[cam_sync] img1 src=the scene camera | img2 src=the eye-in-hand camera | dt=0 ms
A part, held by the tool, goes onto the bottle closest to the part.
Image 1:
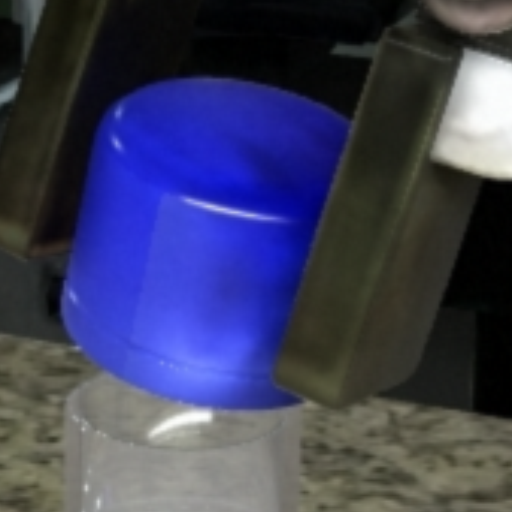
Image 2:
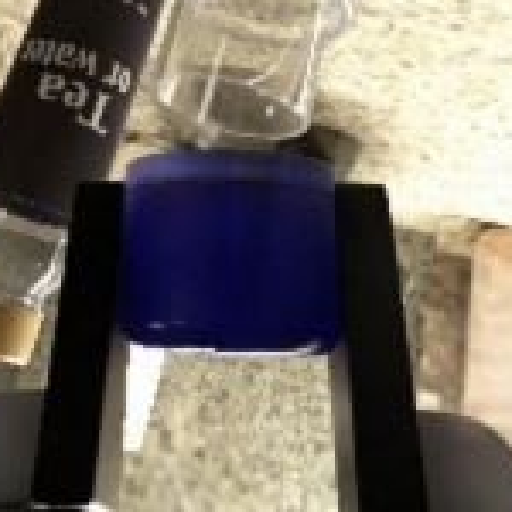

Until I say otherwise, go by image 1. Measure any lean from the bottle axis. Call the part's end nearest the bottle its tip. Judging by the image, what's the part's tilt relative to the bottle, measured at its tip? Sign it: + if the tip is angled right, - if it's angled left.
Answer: -9.4°
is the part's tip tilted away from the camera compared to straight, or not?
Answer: yes
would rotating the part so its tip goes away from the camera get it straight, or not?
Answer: no
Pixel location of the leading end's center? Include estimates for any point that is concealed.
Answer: [205, 329]
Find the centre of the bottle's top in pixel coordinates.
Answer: [183, 406]
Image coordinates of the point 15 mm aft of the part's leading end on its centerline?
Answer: [232, 205]
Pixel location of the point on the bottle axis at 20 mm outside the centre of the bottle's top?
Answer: [186, 229]
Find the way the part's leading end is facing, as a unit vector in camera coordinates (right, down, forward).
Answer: [-0.15, 0.87, 0.48]
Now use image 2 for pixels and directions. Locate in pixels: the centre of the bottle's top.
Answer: [227, 106]
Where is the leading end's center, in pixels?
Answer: [229, 171]
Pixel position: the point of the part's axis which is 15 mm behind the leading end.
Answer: [229, 282]
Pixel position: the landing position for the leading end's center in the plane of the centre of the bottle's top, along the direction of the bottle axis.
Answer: [243, 111]
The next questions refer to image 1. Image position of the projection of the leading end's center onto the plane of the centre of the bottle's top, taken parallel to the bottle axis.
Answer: [203, 412]
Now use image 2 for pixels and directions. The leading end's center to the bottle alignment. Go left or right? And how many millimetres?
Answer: 2.6 mm left
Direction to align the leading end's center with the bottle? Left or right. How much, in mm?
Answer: 2.6 mm left
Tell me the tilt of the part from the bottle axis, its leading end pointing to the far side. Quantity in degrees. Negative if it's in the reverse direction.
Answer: -2.9
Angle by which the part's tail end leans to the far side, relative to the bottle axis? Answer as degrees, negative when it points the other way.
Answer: 2.9
